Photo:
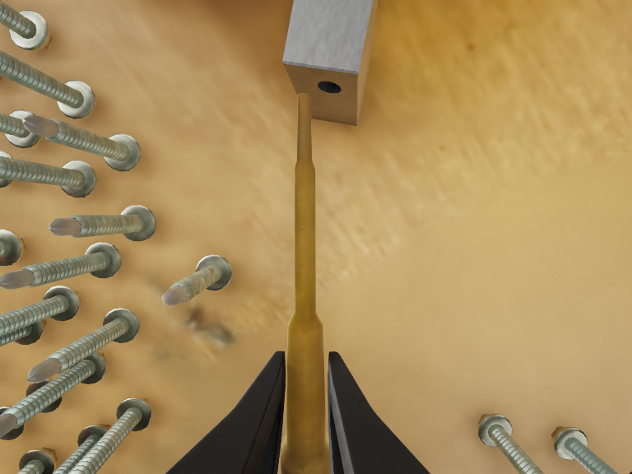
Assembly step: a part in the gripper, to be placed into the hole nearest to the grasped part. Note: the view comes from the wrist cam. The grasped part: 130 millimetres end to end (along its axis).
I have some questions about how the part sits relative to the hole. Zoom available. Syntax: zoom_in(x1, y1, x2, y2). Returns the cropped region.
zoom_in(210, 0, 410, 200)
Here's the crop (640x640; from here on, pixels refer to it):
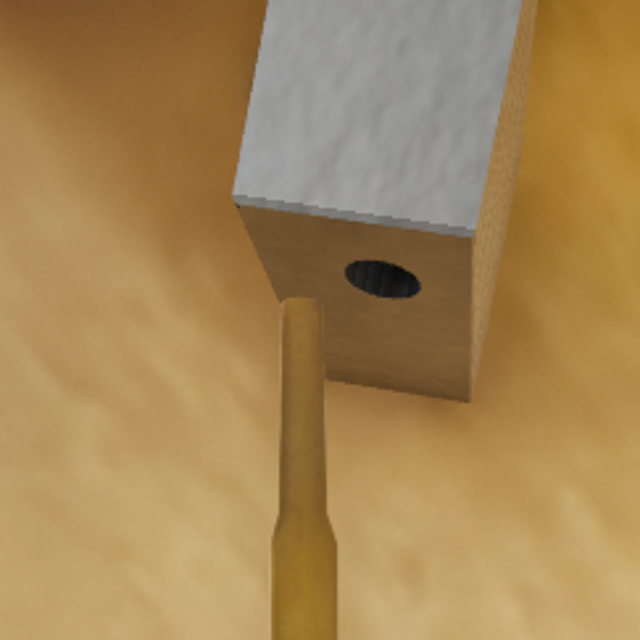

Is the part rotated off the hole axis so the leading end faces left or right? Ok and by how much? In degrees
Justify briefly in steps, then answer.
Leading end at x=301, y=303
20 mm back along its center line: x=303, y=549
If it were straight, that would be at x=256, y=542
The difference has a component of 47.7 px right
At about 11.74 px/mm, that's 47.7 / 11.74 = 4.1 mm
Its rear end leans asin(4.1 / 20) = 12° that way, so its leading end points left
So: Left, 12 deg

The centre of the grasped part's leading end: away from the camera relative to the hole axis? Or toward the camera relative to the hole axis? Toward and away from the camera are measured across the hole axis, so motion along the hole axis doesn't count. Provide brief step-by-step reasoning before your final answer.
Leading end at x=301, y=303, hole at x=382, y=280
Gap along the axis ≈ 5.5 mm
Pushed straight in, it lands at x=314, y=236
Its miss has a component of 26.7 px toward the camera
Scale that way ≈ 5.02 px/mm
Offset = 26.7 / 5.02 = 5.3 mm
So: Toward

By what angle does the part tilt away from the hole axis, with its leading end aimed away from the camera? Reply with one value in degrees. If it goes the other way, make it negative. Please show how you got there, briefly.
If it were straight, the part would be seen about 70° from end-on
It's seen about 75° from end-on
Its rear end leans 75 - 70 = 5° away from the camera, so its leading end points toward the camera
So: -5

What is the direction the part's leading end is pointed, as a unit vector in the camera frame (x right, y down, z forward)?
[0.00, -0.98, -0.18]

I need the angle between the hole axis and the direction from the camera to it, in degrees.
68 deg
